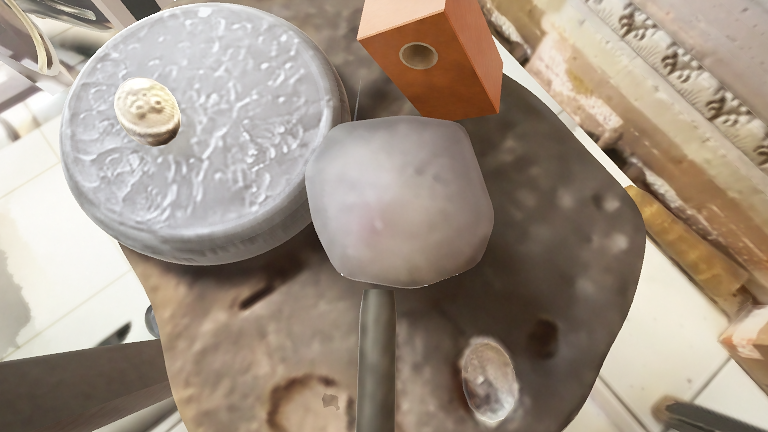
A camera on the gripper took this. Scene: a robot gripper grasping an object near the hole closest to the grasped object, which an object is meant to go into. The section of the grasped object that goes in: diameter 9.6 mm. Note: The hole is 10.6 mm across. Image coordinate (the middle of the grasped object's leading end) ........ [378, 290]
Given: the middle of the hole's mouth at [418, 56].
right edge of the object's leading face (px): [394, 290]
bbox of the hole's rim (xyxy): [401, 44, 435, 67]
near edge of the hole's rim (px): [420, 44]
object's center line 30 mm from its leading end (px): [375, 412]
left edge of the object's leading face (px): [362, 290]
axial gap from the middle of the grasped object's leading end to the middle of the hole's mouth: 74.2 mm
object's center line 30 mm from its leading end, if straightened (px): [358, 410]
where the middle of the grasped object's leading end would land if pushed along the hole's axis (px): [416, 59]
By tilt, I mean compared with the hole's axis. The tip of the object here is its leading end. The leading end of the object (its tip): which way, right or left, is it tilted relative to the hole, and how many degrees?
Left, 8°
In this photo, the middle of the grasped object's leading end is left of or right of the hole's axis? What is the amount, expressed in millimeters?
left, 0.4 mm
